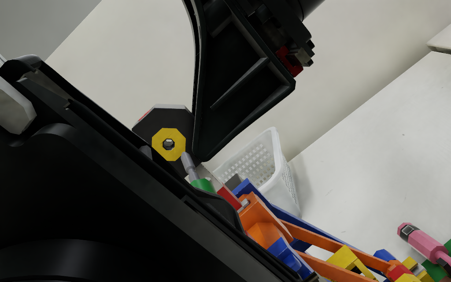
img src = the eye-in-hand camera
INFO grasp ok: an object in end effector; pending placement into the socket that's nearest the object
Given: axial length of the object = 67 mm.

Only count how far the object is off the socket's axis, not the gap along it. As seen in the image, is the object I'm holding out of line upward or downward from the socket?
downward
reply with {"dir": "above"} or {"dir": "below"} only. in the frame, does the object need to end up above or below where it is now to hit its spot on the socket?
{"dir": "above"}
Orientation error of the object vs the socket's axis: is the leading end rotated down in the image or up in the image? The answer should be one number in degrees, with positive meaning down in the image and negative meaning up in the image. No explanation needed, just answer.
-24
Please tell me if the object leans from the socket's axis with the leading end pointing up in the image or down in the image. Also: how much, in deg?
Up, 24 deg
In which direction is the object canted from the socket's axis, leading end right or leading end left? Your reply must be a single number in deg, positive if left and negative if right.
12
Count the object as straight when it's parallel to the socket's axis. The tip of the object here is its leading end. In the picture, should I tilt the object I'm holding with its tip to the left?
No
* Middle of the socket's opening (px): [168, 144]
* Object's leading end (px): [183, 153]
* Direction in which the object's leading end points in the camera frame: [-0.33, -0.56, 0.76]
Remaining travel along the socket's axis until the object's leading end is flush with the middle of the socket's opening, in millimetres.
Hard to tell when looking along the axis: roughly 0 to 25 mm. A side view would settle it.
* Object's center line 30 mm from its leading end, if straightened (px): [185, 165]
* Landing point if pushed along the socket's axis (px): [182, 146]
